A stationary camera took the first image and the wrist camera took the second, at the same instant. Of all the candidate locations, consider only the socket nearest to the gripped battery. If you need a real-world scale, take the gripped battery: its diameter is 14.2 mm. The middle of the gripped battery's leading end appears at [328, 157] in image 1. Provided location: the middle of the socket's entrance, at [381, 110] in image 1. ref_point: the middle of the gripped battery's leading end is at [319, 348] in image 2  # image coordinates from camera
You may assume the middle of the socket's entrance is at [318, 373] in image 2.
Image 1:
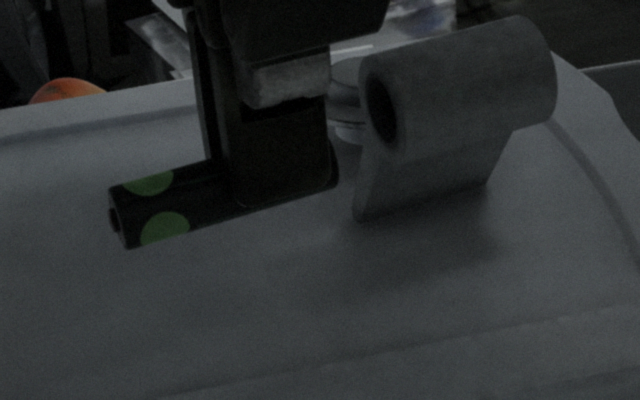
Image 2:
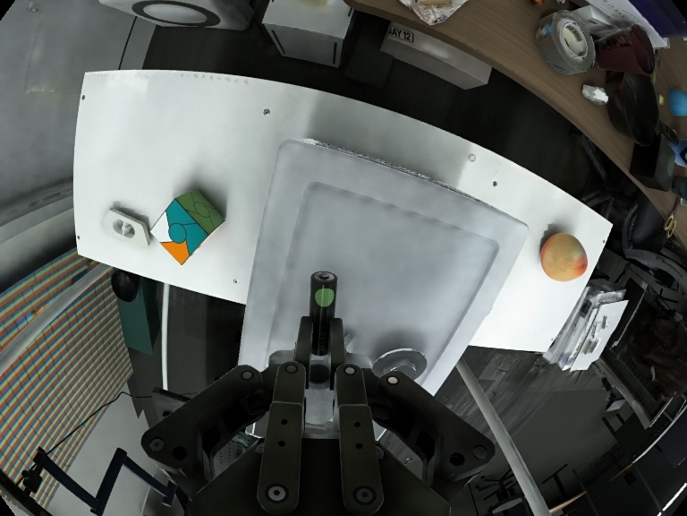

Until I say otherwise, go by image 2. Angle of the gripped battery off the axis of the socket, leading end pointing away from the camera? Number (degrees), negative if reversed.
0

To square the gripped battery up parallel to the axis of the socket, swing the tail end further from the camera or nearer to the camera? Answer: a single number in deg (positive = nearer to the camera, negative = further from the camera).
0

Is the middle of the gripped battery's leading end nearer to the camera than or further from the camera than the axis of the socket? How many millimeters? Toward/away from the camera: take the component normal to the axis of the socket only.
Further, 8 mm

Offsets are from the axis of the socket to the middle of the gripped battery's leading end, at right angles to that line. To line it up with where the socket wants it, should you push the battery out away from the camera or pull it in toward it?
Pull in

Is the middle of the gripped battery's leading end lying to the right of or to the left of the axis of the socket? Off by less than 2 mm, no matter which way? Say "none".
none

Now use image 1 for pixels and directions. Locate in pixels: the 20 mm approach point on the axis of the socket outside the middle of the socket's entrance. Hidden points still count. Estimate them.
[299, 133]

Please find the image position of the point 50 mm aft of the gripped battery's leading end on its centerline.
[113, 220]

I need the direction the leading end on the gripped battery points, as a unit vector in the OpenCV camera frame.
[0.92, -0.28, 0.29]

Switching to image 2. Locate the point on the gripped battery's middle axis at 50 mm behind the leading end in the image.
[324, 275]

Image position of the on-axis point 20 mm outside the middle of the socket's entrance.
[319, 350]

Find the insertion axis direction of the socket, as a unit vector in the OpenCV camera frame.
[-0.09, 0.91, 0.40]

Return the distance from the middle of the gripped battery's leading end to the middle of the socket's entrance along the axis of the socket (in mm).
14 mm

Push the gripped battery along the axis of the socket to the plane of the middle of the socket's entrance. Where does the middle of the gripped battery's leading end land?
[319, 364]

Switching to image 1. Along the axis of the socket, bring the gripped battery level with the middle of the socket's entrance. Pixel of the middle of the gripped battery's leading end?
[383, 141]

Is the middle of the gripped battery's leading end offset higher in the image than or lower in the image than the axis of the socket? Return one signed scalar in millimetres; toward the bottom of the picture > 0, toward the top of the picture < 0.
7
